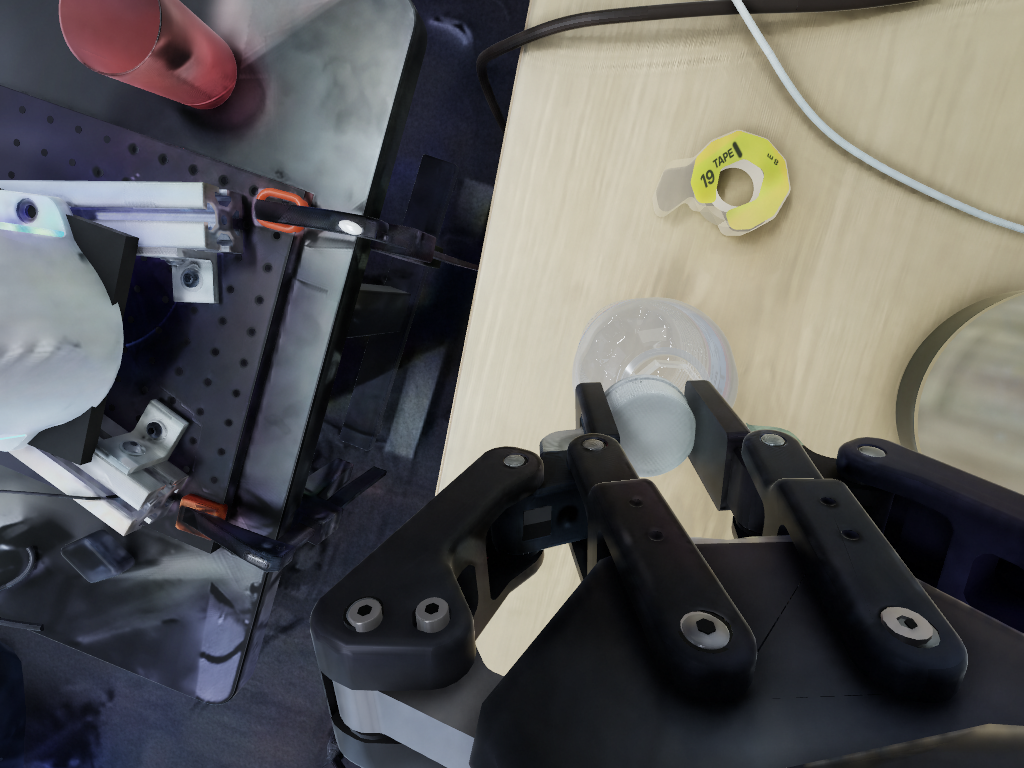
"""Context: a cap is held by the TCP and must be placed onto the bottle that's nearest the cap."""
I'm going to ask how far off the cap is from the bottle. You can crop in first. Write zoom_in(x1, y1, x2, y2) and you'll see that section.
zoom_in(500, 270, 760, 530)
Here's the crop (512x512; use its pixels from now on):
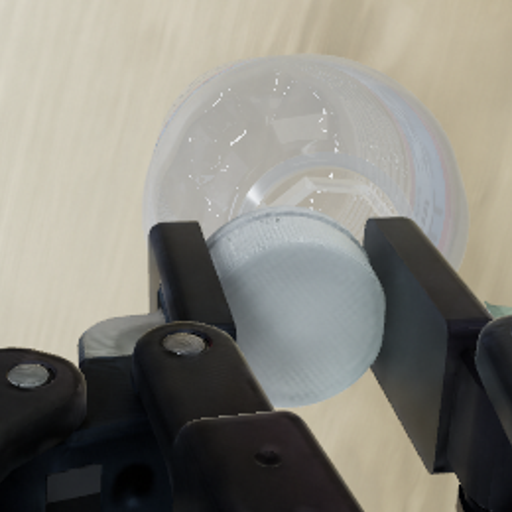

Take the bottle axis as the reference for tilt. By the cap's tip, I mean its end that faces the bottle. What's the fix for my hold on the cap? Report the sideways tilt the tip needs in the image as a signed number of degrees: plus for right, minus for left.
6°

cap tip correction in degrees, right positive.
6

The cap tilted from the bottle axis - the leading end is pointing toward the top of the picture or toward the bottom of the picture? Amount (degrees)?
Up, 13°

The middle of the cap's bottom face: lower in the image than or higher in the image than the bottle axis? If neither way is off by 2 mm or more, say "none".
Lower

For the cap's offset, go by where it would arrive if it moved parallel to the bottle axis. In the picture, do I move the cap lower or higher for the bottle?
Move it higher in the picture.

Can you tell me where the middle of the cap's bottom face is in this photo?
[277, 292]

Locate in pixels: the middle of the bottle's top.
[332, 251]

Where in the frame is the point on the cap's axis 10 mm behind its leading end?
[290, 321]

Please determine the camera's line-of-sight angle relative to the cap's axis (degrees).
28°

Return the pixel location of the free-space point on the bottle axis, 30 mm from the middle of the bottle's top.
[363, 288]

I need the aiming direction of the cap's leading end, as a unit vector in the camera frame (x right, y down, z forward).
[0.02, -0.37, 0.93]

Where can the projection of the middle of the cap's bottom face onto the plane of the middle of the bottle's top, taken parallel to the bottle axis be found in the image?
[272, 280]

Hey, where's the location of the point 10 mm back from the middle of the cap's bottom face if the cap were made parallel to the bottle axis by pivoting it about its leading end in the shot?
[283, 306]
